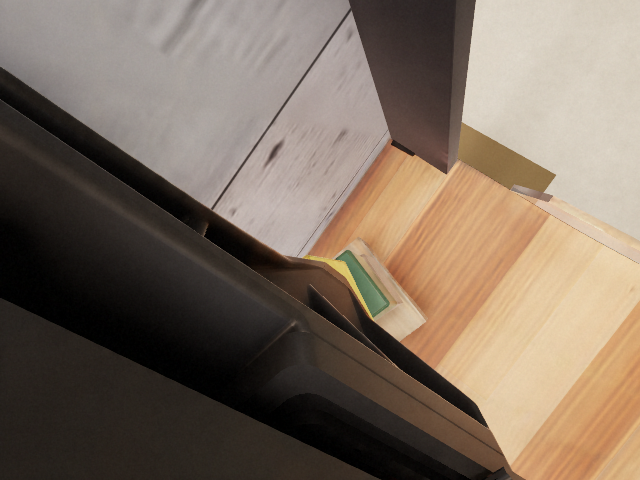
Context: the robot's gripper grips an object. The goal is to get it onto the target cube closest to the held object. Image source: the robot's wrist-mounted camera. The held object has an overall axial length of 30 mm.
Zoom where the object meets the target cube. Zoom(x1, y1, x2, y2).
zoom(190, 190, 430, 430)
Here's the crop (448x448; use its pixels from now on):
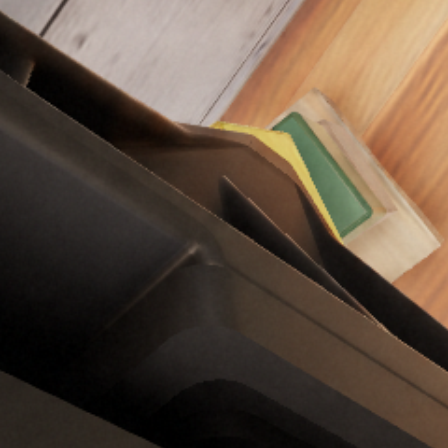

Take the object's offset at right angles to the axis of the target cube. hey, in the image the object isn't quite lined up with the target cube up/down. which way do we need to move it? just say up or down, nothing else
up

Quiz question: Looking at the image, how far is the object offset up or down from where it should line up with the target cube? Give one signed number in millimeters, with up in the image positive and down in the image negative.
-5.5 mm

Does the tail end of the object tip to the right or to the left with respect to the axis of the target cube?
Left

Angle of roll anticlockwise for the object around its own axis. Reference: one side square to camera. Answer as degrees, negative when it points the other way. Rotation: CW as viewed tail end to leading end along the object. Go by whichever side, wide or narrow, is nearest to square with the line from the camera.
22

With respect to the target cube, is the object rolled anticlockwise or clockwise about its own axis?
Clockwise

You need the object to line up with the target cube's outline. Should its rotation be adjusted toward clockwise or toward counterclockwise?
It should be adjusted toward counterclockwise.
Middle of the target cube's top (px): [284, 197]
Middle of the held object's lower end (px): [264, 223]
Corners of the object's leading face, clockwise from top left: [188, 193], [288, 130], [351, 257], [240, 316]
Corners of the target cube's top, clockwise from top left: [200, 182], [294, 107], [375, 213], [273, 290]
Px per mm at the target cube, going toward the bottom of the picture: 4.5
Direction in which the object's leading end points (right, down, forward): [0.48, 0.12, 0.87]

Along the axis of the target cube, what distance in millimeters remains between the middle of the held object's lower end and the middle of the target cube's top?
Hard to tell when looking along the axis: probably 1 to 18 mm. A side view would help.
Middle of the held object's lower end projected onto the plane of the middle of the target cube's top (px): [276, 222]
